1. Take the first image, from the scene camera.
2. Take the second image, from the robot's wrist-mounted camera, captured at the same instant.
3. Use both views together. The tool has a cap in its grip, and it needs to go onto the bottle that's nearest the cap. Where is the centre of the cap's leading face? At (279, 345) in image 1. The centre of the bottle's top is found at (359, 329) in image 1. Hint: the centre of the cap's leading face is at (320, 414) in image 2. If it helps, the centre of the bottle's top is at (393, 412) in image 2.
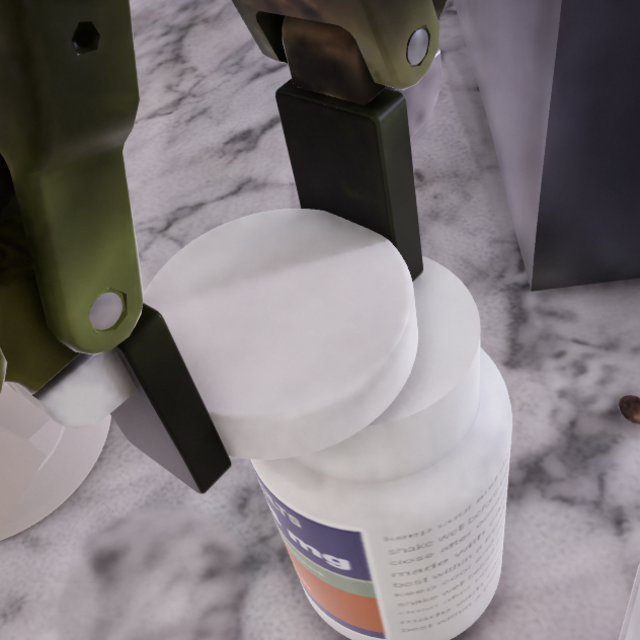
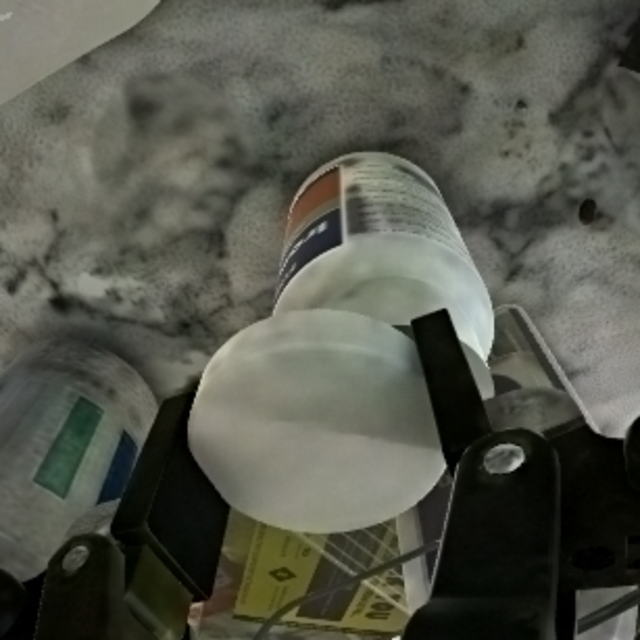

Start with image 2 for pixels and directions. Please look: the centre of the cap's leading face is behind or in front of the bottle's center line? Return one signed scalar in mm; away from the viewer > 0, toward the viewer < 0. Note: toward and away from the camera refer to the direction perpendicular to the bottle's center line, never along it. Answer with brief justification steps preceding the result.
Image 2: leading end at (320, 414), bottle at (393, 412)
Image 1: leading end at (279, 345), bottle at (359, 329)
Let g be the gap along the axis, d the offset away from image 2's camera, and s the offset to the right in image 2
s ≈ -13.8 mm
In image 2 it looks -1.4 mm out along the axis: 0.66 g + 0.75 d + 0.07 s = -1.4
In image 1 it looks -0.5 mm out along the axis: 0.65 g - 0.68 d + 0.34 s = -0.5
Solving: g = 3.0 mm, d = -3.3 mm
So: -3.3

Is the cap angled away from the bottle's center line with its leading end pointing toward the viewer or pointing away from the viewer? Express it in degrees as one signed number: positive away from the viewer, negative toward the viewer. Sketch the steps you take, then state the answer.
Leading end at (320, 414)
10 mm back along its center line: (319, 451)
If it were straight, that would be at (319, 451)
The difference has a component of 0.6 px toward the viewer
At about 4.0 px/mm, that's 0.6 / 4.0 = 0.2 mm
Its rear end leans asin(0.2 / 10) = 1° that way, so its leading end points away from the viewer
So: 1

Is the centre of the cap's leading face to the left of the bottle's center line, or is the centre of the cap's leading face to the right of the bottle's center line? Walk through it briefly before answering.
Leading end at (320, 414), bottle at (393, 412)
Gap along the axis ≈ 3.0 mm
Pushed straight on, it lands at (321, 404)
Its miss has a component of 71.4 px to the left
Scale that way ≈ 5.19 px/mm
Offset = 71.4 / 5.19 = 13.8 mm
So: left
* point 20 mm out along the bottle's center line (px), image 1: (346, 246)
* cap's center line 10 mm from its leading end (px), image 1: (268, 306)
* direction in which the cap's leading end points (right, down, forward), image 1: [0.24, 0.60, 0.77]
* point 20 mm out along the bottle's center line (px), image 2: (402, 488)
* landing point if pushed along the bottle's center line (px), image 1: (283, 356)
